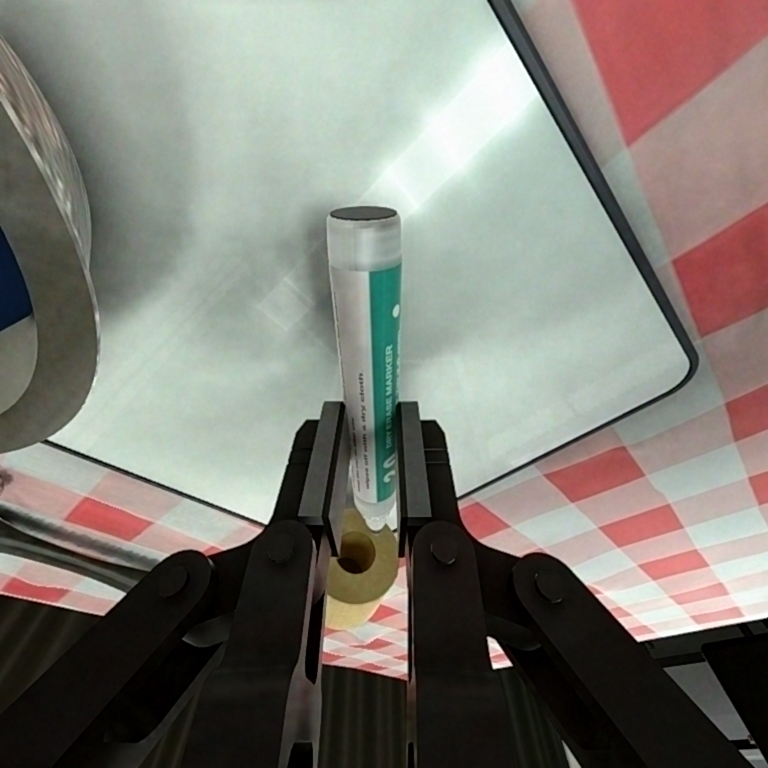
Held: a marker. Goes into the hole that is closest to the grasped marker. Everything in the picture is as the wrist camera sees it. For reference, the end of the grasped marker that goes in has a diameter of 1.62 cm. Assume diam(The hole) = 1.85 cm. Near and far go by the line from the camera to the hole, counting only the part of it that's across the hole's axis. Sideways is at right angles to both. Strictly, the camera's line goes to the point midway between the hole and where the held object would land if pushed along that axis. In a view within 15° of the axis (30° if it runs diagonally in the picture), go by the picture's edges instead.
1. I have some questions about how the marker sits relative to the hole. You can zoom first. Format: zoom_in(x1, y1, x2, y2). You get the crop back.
zoom_in(280, 420, 470, 610)
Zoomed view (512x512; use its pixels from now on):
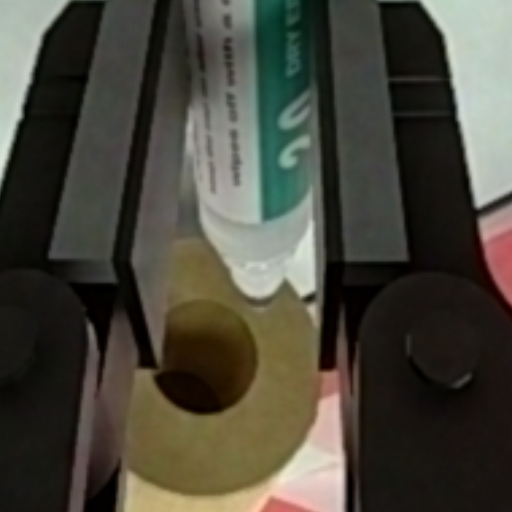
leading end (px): (260, 306)
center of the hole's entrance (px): (203, 354)
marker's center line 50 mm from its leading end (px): (252, 103)
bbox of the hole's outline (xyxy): [147, 299, 258, 414]
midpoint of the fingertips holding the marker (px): (247, 49)
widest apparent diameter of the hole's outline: 116 px
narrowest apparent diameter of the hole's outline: 110 px
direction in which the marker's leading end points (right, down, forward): [0.01, 0.80, 0.61]
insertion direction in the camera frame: [-0.23, 0.75, 0.62]
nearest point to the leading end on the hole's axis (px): (215, 327)
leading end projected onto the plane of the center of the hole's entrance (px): (247, 334)

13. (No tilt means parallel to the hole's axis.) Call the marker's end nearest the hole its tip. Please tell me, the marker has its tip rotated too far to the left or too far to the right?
Too far to the right.

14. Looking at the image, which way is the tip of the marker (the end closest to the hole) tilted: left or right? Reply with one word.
right

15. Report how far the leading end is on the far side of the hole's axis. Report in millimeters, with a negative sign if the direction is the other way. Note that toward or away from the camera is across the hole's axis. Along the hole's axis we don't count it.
6.5
